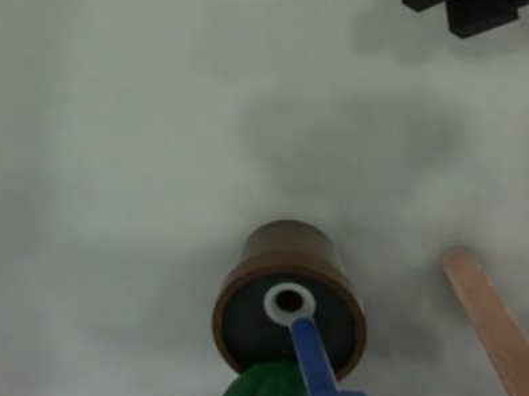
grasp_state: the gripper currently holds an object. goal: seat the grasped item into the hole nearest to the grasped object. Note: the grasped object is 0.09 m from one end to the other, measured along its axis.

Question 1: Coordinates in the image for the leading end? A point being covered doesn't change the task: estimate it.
(300, 319)

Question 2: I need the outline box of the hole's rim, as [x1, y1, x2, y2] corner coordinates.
[272, 290, 306, 319]

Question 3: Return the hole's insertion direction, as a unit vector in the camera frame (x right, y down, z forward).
[0.15, -0.29, 0.94]

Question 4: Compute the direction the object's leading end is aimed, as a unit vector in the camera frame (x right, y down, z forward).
[-0.01, -0.19, 0.98]

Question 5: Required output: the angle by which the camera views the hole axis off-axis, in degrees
36

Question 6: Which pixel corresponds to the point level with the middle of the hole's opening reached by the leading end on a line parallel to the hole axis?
(300, 313)

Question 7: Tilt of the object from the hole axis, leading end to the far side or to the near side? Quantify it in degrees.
6° to the far side

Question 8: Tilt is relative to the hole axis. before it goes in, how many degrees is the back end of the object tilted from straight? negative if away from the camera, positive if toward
+6°

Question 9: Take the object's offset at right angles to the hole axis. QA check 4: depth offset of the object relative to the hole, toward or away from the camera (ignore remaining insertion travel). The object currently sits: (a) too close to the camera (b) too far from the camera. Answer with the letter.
b

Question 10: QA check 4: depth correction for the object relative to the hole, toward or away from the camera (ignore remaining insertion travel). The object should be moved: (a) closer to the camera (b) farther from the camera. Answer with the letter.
a

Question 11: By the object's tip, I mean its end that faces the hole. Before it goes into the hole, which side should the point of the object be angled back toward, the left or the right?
It should be angled back toward the right.

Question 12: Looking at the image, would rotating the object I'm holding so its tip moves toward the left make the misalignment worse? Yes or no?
Yes
